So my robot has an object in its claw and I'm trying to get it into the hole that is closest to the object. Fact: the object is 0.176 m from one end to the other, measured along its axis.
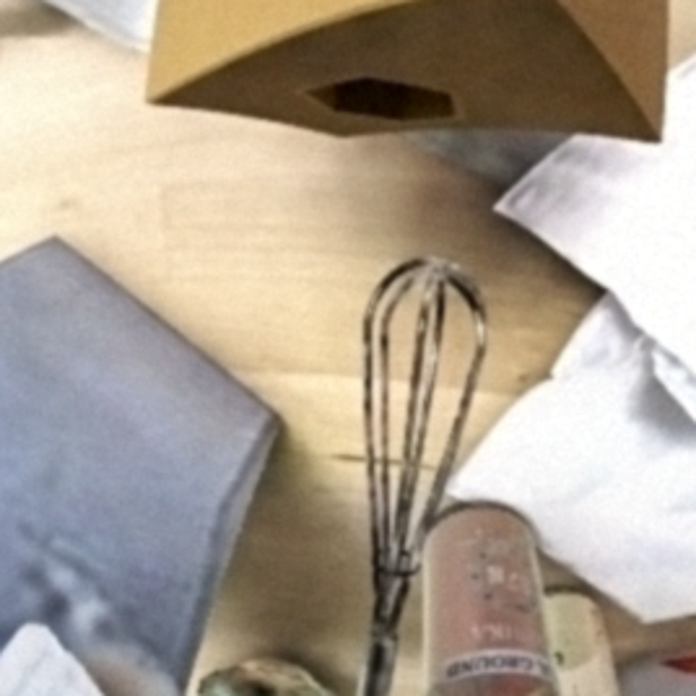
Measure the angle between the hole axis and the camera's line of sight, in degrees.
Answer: 73 deg

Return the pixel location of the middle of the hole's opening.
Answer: [384, 101]

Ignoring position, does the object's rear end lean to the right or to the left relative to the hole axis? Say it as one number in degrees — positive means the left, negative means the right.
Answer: 0

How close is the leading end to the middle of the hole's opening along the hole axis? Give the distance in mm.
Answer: 24 mm

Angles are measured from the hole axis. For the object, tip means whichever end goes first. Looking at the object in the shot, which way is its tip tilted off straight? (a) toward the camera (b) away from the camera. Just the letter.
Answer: b

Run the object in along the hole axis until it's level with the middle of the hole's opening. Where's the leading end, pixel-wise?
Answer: [456, 101]

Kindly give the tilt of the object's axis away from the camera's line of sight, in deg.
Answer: 86 deg

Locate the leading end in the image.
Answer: [438, 258]

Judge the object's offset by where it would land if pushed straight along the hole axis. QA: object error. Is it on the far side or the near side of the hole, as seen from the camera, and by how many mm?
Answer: Near side, 4 mm

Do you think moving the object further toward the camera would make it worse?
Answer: Yes
